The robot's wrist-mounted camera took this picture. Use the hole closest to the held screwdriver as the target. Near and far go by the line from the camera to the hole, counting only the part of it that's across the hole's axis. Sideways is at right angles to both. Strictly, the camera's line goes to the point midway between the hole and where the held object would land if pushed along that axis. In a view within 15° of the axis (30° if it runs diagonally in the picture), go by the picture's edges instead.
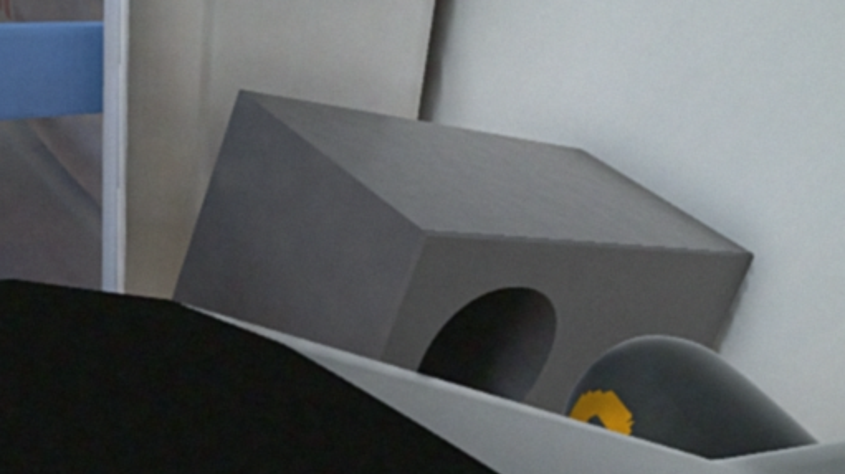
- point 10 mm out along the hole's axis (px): [549, 417]
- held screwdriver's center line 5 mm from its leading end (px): [650, 421]
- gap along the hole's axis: 21.0 mm

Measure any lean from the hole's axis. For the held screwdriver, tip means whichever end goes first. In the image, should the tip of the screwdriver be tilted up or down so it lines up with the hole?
down
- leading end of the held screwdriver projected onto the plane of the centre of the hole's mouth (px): [465, 265]
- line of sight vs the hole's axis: 54 degrees
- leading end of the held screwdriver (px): [618, 383]
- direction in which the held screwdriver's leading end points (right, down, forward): [-0.52, -0.54, 0.67]

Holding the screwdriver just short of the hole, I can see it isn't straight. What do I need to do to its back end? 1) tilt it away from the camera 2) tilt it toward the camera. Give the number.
1

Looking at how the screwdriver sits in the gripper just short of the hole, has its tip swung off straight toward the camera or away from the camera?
Its tip has swung 6° away from the camera.

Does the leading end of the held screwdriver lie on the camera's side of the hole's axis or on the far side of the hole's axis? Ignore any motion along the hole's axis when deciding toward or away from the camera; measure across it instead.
camera's side
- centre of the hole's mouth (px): [486, 364]
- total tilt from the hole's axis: 12 degrees
